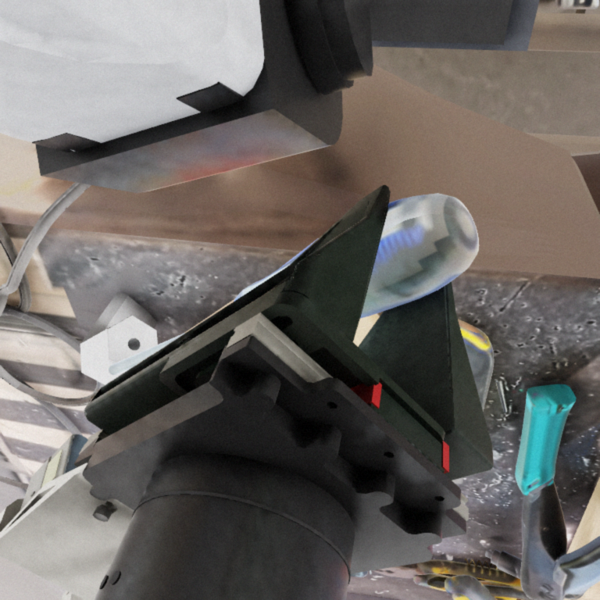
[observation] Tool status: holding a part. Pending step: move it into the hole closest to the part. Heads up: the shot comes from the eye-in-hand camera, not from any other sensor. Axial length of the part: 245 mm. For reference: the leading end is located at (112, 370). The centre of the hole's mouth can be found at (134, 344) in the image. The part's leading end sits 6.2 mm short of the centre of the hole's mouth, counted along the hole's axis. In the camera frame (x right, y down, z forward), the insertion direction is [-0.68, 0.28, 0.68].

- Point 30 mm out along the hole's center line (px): (156, 333)
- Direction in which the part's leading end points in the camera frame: [-0.68, 0.28, 0.67]
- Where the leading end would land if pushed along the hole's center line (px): (108, 372)
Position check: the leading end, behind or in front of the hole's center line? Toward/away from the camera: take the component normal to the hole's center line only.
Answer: In front
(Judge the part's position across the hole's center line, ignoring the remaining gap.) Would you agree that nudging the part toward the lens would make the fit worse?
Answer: Yes
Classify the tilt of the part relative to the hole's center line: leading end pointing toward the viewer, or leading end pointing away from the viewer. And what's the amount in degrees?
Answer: 0°
